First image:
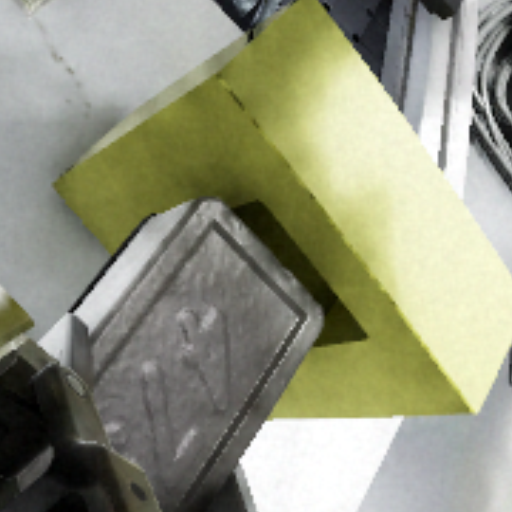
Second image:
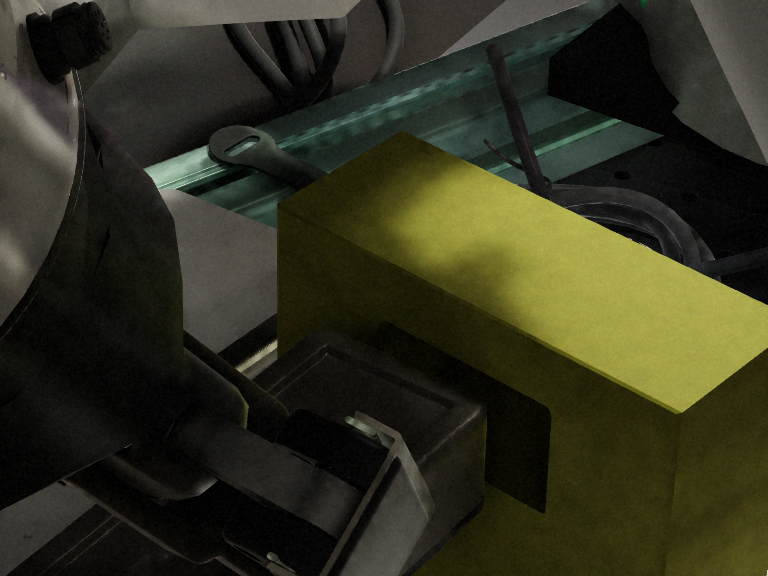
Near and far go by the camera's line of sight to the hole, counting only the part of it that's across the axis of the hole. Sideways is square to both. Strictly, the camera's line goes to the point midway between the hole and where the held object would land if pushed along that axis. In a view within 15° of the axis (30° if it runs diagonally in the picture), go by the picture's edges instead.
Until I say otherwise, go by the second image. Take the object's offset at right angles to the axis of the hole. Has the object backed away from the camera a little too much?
Yes

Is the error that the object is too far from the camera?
Yes

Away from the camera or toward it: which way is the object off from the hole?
away

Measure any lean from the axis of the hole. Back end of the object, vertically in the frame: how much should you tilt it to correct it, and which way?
5.0°, up

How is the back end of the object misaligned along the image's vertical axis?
Tilted down

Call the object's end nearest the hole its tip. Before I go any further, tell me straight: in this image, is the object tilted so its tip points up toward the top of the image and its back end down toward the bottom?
Yes

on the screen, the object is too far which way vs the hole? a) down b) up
b

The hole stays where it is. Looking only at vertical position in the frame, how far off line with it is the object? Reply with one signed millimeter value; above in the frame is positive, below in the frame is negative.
+8.2 mm

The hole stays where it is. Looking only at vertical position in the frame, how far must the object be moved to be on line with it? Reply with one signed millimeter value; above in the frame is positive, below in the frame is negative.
-8.2 mm

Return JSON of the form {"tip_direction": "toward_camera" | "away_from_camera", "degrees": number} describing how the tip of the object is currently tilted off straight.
{"tip_direction": "away_from_camera", "degrees": 2.1}
